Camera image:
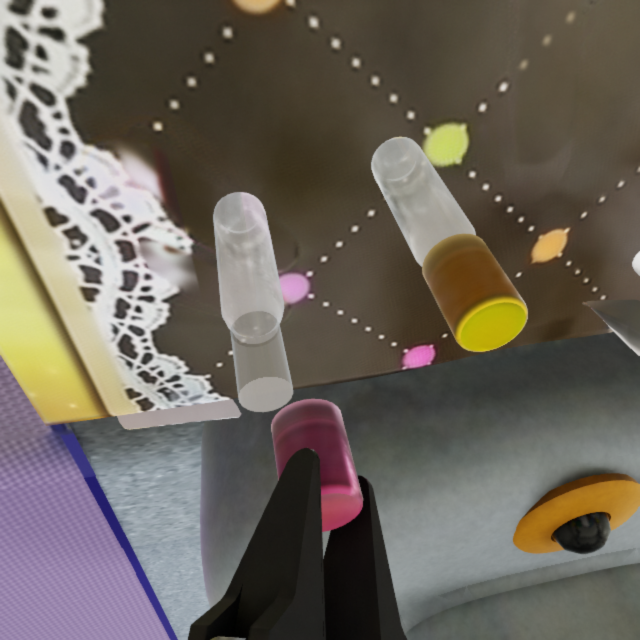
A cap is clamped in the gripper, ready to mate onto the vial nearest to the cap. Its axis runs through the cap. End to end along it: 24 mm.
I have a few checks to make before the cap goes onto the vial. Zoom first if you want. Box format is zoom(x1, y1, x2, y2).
zoom(190, 370, 400, 580)
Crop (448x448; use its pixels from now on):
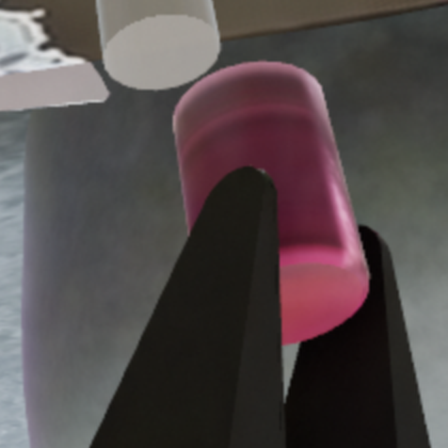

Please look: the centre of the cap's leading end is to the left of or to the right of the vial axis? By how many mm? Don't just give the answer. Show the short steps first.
Leading end at [248, 111], vial at [162, 53]
Gap along the axis ≈ 3.2 mm
Pushed straight on, it lands at [243, 88]
Its miss has a component of 73.3 px to the right
Scale that way ≈ 9.21 px/mm
Offset = 73.3 / 9.21 = 8.0 mm
=> 8.0 mm right

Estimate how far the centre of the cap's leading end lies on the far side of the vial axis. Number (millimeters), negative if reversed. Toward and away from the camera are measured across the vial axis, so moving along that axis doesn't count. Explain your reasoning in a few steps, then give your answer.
Leading end at [248, 111], vial at [162, 53]
Gap along the axis ≈ 3.2 mm
Pushed straight on, it lands at [243, 88]
Its miss has a component of 50.9 px further from the camera
Scale that way ≈ 5.6 px/mm
Offset = 50.9 / 5.6 = 9.1 mm
=> +9.1
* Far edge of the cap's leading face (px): [255, 156]
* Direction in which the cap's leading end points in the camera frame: [-0.18, -0.66, 0.73]
